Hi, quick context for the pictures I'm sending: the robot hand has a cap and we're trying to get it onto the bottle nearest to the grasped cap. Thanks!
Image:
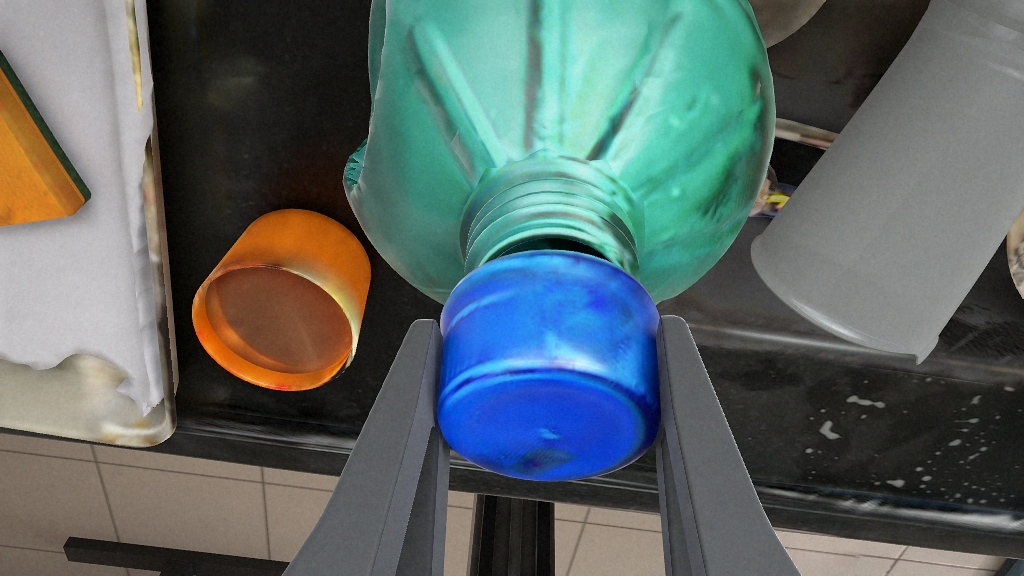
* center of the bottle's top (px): x=551, y=300
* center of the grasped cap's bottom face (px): x=549, y=323
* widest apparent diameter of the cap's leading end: 216 px
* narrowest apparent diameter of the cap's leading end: 136 px
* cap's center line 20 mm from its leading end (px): x=548, y=431
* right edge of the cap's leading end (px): x=658, y=324
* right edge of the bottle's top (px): x=633, y=300
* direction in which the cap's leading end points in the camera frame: [0.04, -0.75, 0.66]
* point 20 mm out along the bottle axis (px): x=552, y=383
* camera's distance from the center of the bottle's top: 12.4 cm
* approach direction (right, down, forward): [0.04, -0.59, 0.81]
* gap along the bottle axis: 6 mm
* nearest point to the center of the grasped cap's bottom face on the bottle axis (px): x=551, y=323
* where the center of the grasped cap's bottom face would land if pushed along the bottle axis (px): x=549, y=300
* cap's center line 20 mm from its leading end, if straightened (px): x=549, y=413
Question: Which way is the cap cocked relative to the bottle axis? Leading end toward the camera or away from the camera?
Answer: toward
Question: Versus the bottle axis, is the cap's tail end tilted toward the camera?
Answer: no
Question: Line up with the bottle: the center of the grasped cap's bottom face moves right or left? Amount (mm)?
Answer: 0 mm
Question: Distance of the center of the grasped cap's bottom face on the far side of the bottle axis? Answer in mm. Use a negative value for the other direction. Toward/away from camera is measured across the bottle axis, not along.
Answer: 0
